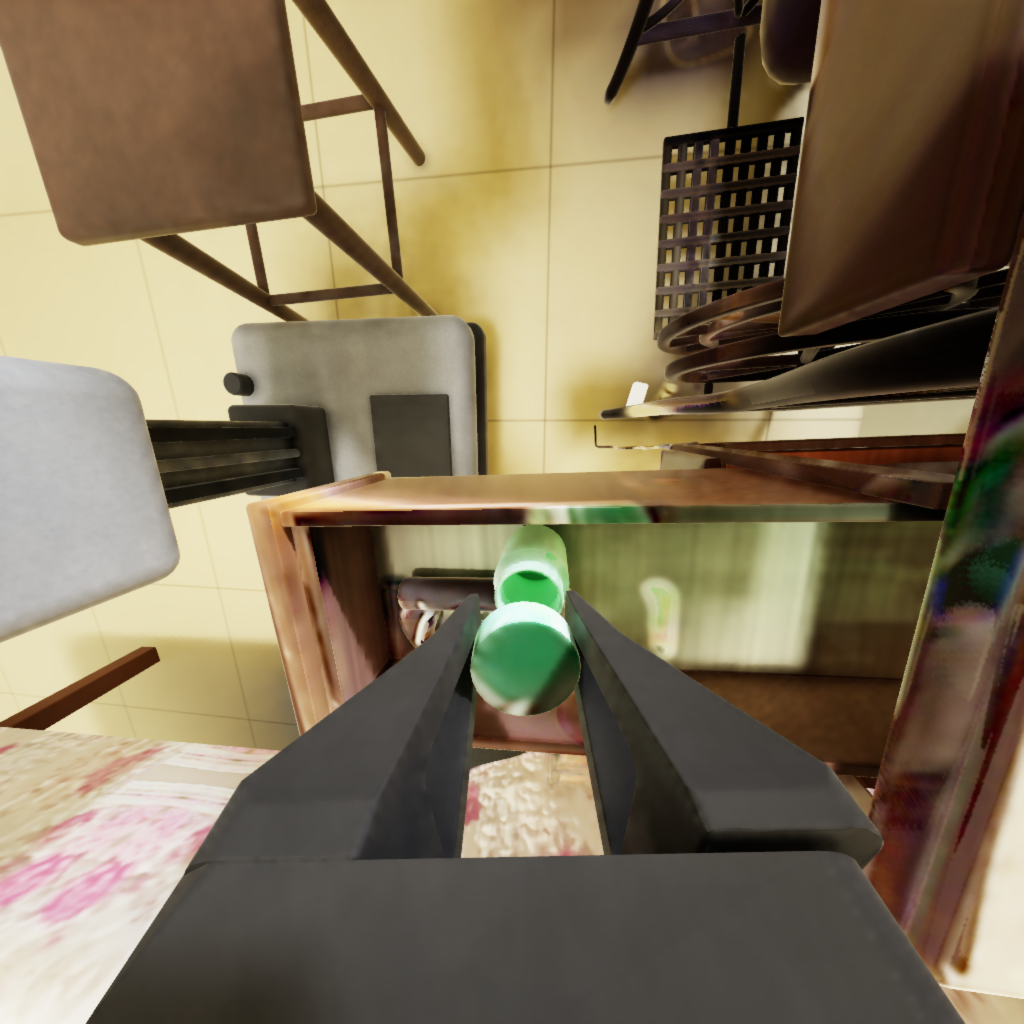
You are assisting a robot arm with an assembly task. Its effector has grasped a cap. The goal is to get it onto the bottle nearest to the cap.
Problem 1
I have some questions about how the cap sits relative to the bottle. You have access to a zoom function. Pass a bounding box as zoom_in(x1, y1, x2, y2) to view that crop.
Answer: zoom_in(370, 530, 570, 730)
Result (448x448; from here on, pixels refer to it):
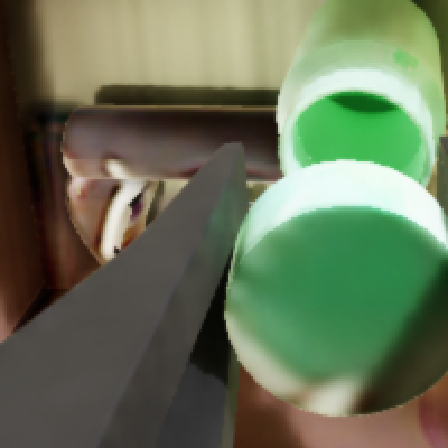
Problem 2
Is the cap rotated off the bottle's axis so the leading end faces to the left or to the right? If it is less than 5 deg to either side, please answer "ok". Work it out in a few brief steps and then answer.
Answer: Leading end at [345, 259]
10 mm back along its center line: [348, 310]
If it were straight, that would be at [338, 311]
The difference has a component of 9.7 px to the right
At about 8.39 px/mm, that's 9.7 / 8.39 = 1.2 mm
Its back end leans asin(1.2 / 10) = 7° that way, so its leading end points to the left
Answer: Left
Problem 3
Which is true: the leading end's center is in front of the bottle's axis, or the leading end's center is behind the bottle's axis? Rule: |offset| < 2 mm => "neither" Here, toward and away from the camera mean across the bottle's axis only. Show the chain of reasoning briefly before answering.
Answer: Leading end at [345, 259], bottle at [355, 156]
Gap along the axis ≈ 21.4 mm
Pushed straight on, it lands at [356, 175]
Its miss has a component of 18.2 px away from the viewer
Scale that way ≈ 5.63 px/mm
Offset = 18.2 / 5.63 = 3.2 mm
Answer: Behind
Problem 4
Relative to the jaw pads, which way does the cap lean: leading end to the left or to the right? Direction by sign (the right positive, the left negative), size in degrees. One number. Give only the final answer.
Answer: 0
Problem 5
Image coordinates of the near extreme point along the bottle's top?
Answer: [365, 84]
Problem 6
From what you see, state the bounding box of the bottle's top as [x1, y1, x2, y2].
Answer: [277, 84, 434, 225]
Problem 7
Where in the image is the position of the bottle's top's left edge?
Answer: [277, 144]
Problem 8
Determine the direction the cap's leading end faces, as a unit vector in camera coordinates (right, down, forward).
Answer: [0.00, -0.23, 0.97]
